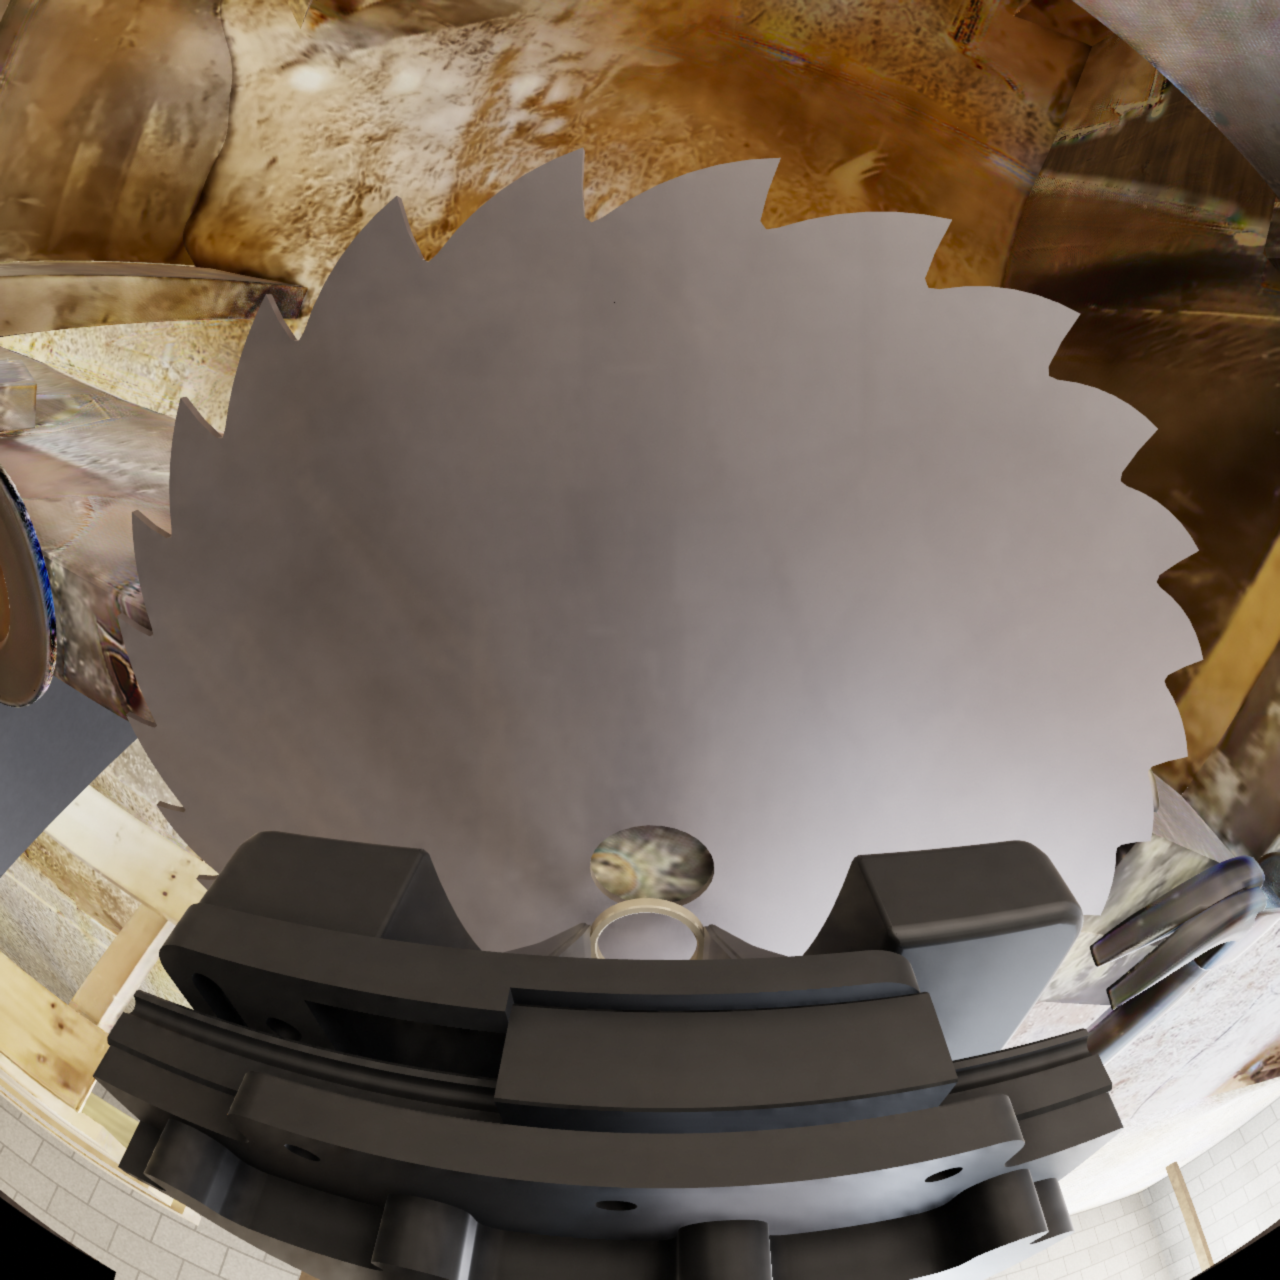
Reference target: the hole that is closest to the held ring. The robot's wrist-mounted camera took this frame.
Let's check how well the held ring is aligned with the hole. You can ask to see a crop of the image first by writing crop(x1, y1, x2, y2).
crop(490, 770, 760, 1040)
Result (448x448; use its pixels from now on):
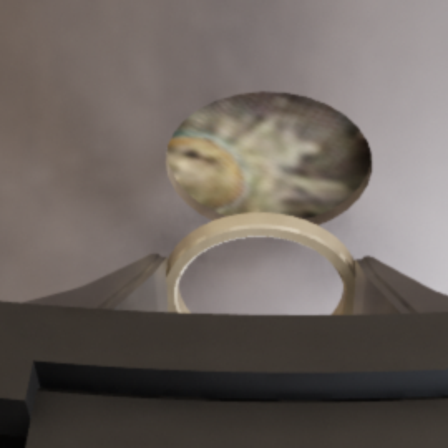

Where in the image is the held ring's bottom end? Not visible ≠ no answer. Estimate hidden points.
[261, 285]

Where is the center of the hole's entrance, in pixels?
[268, 167]

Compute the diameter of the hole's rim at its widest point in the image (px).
206

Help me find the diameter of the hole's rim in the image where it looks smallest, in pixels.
141

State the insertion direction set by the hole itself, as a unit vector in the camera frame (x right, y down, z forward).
[0.04, -0.42, 0.91]

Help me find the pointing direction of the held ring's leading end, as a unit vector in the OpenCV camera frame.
[0.02, -0.27, 0.96]

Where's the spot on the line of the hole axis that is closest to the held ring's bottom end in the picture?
[267, 202]

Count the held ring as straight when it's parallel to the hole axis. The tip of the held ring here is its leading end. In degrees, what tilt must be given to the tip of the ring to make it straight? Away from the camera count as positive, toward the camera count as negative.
-9°

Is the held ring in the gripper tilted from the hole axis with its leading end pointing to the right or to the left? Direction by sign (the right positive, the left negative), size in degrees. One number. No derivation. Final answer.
-1

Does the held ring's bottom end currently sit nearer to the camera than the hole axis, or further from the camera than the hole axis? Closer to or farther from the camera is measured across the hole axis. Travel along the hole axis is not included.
further

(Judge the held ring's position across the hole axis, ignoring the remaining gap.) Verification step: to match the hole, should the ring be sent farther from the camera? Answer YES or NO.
NO
